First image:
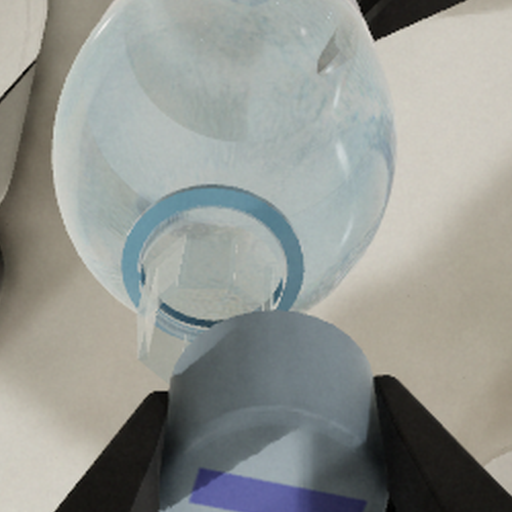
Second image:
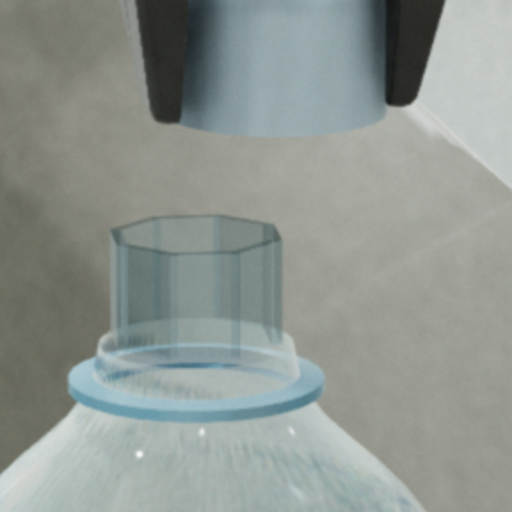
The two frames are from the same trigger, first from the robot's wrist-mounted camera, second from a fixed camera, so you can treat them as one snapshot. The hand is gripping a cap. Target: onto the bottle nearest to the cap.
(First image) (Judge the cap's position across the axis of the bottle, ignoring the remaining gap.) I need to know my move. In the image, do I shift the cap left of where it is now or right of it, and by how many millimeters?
Left of it, 10.4 mm

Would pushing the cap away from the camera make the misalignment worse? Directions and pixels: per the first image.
No

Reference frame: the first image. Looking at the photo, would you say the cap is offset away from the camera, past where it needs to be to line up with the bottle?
No

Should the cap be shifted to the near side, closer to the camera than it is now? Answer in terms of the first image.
No
